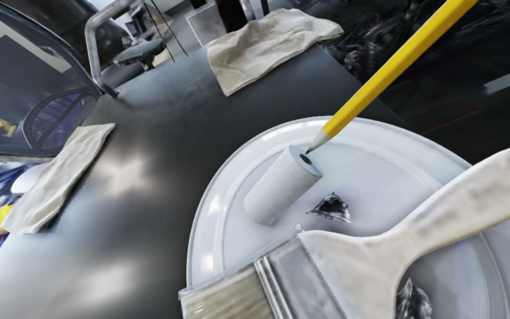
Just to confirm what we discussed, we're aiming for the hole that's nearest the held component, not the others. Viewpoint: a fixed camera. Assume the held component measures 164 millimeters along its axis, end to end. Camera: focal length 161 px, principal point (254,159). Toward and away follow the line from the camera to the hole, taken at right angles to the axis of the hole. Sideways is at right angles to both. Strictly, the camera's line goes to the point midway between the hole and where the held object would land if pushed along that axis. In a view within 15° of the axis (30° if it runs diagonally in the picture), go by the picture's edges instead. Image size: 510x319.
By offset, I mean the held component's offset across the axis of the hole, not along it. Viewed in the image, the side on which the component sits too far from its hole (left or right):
Left

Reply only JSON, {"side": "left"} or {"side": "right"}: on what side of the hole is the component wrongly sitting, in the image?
{"side": "left"}

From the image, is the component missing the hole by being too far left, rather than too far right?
Yes

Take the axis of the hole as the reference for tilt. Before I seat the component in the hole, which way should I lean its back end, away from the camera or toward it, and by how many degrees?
Toward the camera, by 5.0 degrees.

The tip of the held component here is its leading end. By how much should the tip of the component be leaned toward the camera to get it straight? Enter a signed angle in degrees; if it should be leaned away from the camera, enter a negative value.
-5.0°

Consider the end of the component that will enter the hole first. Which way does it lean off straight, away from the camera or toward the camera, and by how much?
Toward the camera, 5.0°

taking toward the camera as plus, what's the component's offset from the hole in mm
-3.1 mm

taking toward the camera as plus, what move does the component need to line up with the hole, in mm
+3.1 mm

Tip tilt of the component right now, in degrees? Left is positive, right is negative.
+2.4°

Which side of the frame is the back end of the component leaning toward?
Right

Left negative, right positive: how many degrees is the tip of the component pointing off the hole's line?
-2.4°
